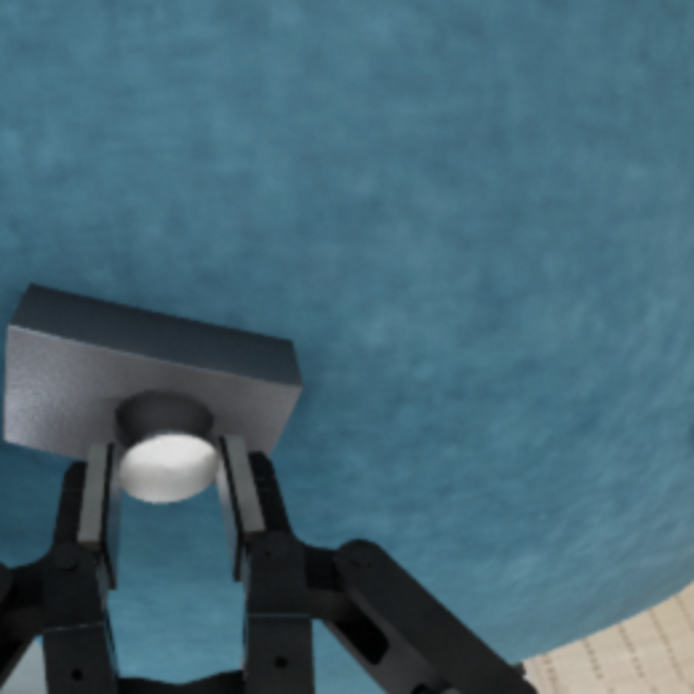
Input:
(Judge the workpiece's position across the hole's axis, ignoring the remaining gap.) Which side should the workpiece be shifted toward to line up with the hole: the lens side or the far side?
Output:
the far side
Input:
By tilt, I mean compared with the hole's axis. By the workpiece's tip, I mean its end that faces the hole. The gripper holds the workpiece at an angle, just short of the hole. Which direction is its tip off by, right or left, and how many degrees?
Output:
Left, 11 degrees
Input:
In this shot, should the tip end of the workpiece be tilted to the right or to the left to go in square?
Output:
It should be tilted to the right.
